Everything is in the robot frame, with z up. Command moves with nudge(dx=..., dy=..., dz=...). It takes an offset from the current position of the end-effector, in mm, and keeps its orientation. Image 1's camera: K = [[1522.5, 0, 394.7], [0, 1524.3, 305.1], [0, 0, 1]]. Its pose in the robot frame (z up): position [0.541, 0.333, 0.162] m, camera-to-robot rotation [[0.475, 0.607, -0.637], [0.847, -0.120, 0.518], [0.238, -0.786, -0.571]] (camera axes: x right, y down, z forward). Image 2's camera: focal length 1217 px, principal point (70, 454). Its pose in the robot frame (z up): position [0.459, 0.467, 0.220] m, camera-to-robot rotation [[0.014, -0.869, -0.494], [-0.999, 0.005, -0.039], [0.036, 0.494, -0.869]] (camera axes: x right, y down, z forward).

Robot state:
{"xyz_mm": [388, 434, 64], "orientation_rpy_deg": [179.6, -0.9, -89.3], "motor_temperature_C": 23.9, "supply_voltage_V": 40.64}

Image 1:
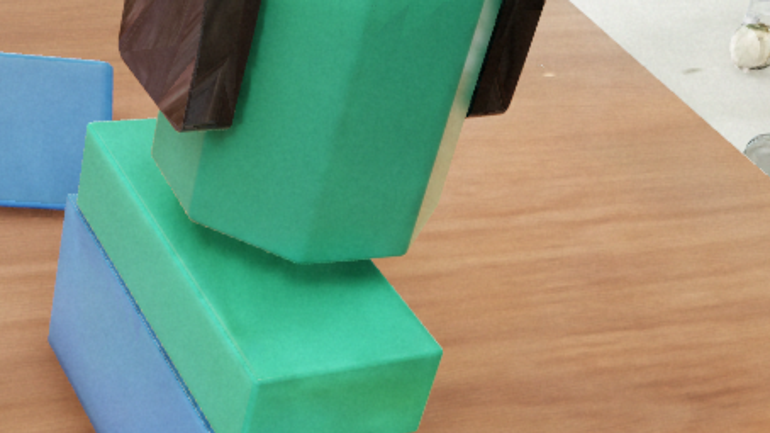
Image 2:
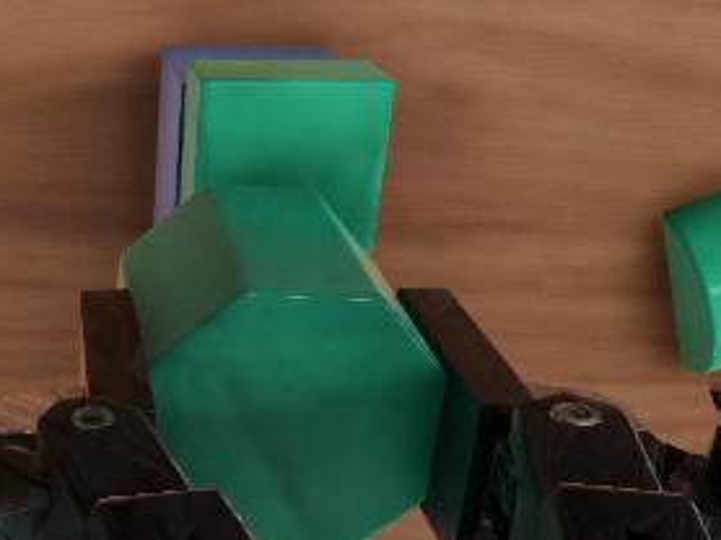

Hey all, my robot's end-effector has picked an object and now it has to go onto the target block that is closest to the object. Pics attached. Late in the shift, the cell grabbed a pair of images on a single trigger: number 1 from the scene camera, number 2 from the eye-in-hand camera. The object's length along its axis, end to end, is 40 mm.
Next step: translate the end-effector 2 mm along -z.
nudge(dx=0, dy=0, dz=-2)
